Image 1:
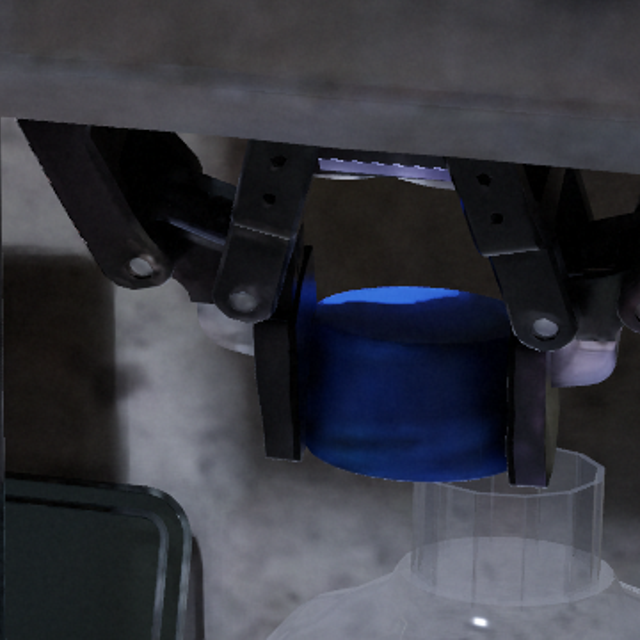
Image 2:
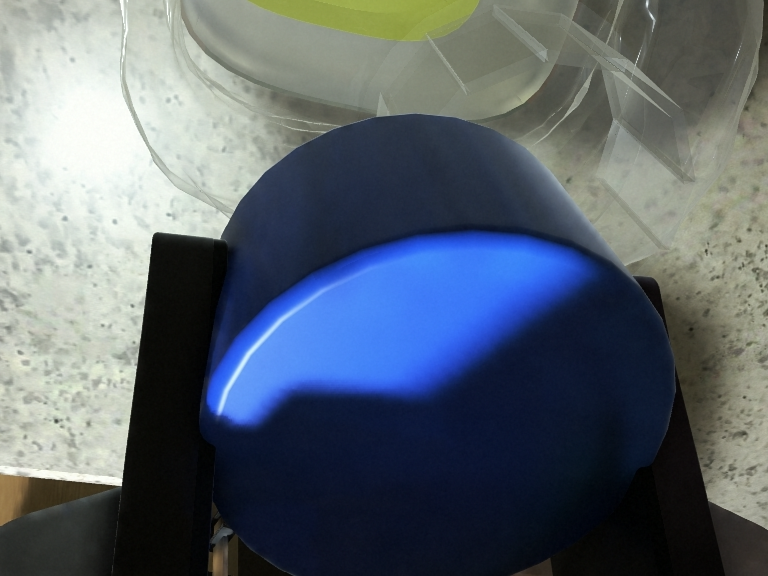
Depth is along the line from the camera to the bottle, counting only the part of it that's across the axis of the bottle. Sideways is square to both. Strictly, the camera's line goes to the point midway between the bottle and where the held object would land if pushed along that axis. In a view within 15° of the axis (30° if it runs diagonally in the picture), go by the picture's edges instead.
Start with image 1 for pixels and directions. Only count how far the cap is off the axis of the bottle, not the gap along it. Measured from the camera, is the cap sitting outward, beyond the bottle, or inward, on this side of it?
Inward
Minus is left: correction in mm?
17.8 mm
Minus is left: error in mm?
-17.8 mm
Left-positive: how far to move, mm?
-17.8 mm
